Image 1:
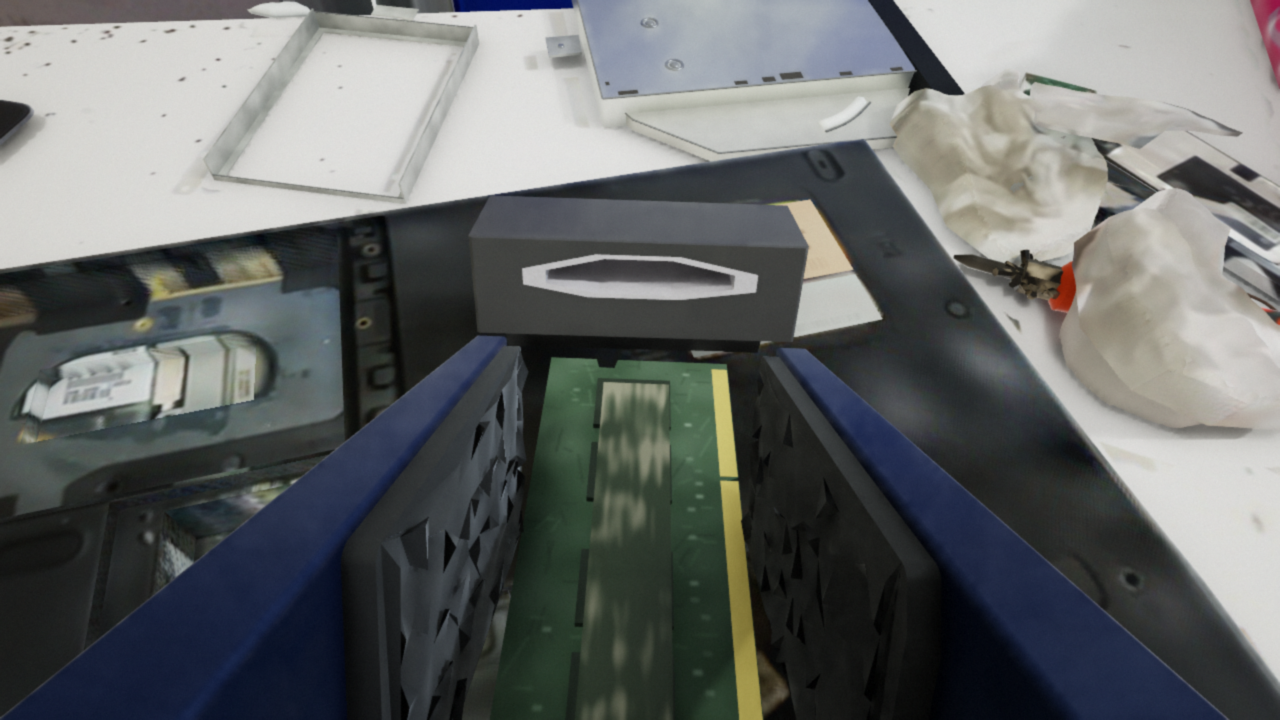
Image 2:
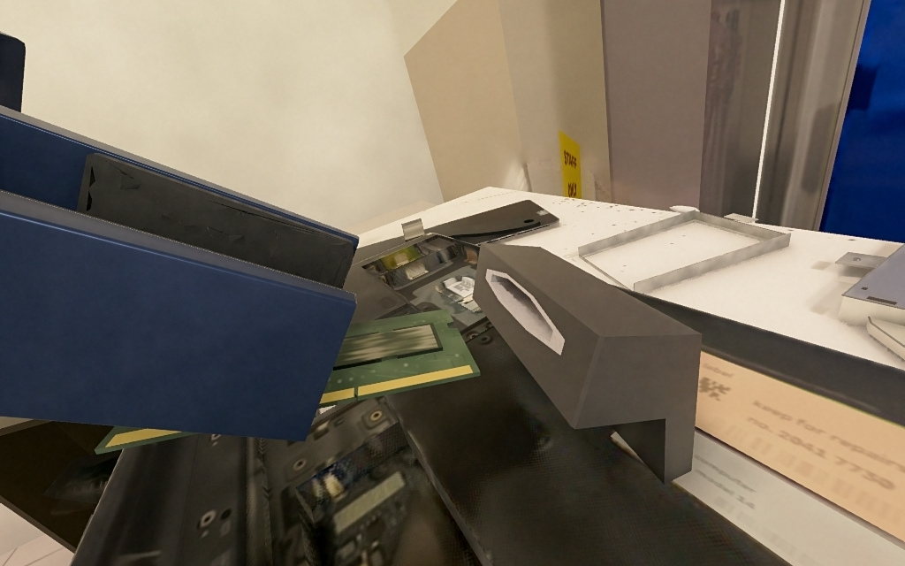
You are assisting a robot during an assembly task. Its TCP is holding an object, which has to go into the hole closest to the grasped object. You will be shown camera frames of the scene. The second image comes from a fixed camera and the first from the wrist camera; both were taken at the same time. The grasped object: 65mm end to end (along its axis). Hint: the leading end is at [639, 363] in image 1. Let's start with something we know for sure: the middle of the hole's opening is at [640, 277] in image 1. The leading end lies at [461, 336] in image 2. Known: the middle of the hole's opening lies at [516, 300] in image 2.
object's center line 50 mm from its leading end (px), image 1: [629, 655]
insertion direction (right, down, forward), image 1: [0.00, -0.52, 0.85]
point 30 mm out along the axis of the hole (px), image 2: [390, 299]
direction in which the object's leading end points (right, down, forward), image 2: [0.97, -0.14, 0.21]
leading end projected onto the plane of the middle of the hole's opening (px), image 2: [509, 335]
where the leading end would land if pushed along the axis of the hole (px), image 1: [639, 326]
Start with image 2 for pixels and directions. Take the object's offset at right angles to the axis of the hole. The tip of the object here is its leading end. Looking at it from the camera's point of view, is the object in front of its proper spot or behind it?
behind
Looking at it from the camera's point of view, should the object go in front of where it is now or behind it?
front
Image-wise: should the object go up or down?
Up
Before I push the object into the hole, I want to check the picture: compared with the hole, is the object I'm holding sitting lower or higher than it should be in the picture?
lower
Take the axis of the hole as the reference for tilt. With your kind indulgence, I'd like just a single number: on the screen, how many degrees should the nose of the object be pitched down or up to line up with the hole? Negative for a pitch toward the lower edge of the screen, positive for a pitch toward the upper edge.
-9°
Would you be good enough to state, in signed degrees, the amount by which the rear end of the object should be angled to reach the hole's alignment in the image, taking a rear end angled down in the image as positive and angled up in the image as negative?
-9°
